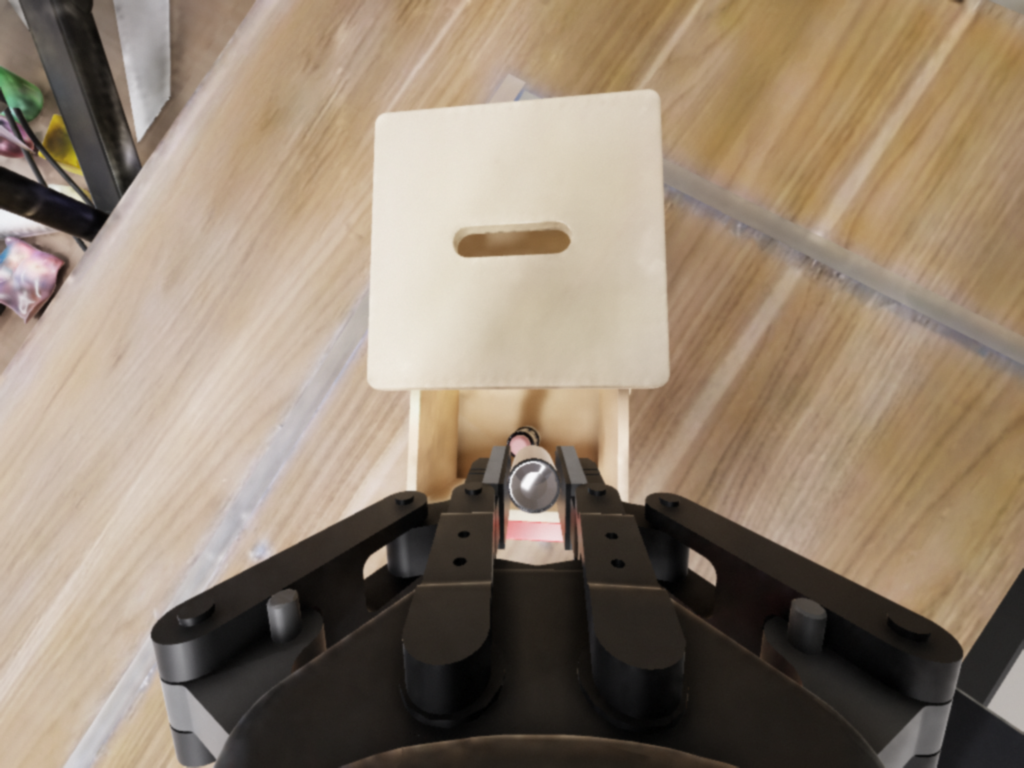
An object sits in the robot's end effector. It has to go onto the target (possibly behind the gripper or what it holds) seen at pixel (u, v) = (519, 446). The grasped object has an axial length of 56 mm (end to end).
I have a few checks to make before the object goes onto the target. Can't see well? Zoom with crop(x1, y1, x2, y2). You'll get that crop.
crop(490, 400, 590, 500)
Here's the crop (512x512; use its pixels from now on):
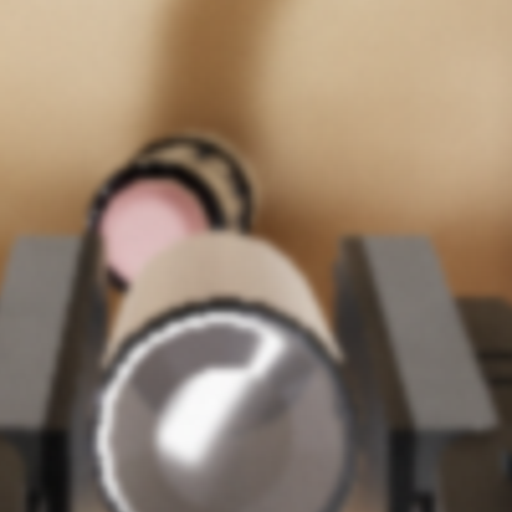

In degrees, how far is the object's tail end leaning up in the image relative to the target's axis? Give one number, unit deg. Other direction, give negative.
0

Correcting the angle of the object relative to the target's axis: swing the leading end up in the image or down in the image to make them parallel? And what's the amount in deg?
0°

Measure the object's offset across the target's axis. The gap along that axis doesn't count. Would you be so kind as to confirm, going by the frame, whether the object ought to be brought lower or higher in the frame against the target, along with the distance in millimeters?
Higher, 7 mm

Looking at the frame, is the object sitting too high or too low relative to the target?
Too low

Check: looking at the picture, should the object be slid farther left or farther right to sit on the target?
Farther left

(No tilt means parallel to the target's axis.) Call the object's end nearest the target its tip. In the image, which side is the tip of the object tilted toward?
Left

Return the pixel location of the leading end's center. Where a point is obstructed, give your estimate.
(219, 333)

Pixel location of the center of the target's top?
(150, 236)

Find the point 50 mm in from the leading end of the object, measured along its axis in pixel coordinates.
(224, 425)

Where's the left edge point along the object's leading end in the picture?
(118, 333)

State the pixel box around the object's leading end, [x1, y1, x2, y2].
[118, 232, 320, 435]

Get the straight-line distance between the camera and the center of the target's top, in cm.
22.3 cm

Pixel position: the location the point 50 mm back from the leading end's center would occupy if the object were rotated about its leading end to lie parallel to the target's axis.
(174, 418)

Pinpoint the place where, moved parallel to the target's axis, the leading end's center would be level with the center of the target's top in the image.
(236, 300)
